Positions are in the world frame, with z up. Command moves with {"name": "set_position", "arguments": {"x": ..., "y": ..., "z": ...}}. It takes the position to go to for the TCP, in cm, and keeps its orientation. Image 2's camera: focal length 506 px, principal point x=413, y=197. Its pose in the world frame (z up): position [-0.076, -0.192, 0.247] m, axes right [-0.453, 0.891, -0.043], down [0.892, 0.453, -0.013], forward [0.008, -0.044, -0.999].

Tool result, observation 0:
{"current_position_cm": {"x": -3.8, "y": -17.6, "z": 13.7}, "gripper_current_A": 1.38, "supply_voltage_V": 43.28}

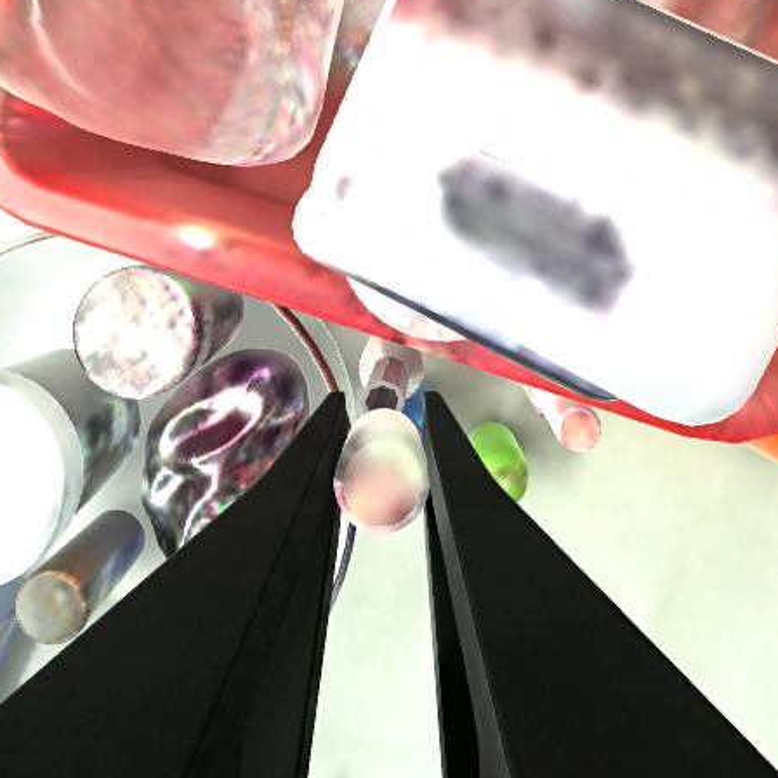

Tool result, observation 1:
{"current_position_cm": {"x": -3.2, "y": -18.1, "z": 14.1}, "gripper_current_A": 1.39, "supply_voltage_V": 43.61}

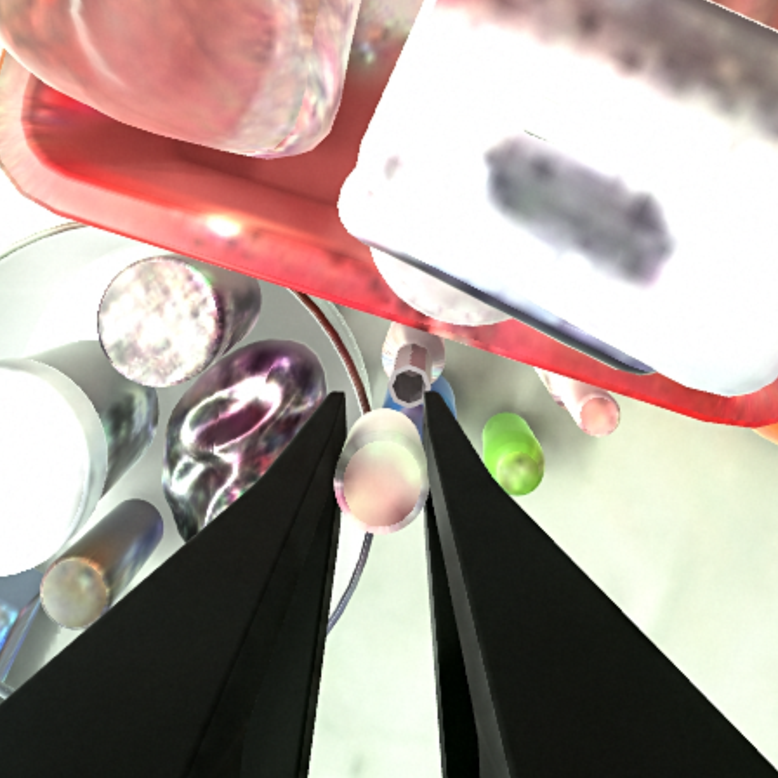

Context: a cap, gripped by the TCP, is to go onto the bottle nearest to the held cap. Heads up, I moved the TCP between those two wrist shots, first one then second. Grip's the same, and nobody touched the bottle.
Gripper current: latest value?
1.39 A
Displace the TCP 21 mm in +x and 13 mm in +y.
{"name": "set_position", "arguments": {"x": -1.1, "y": -16.8, "z": 14.1}}
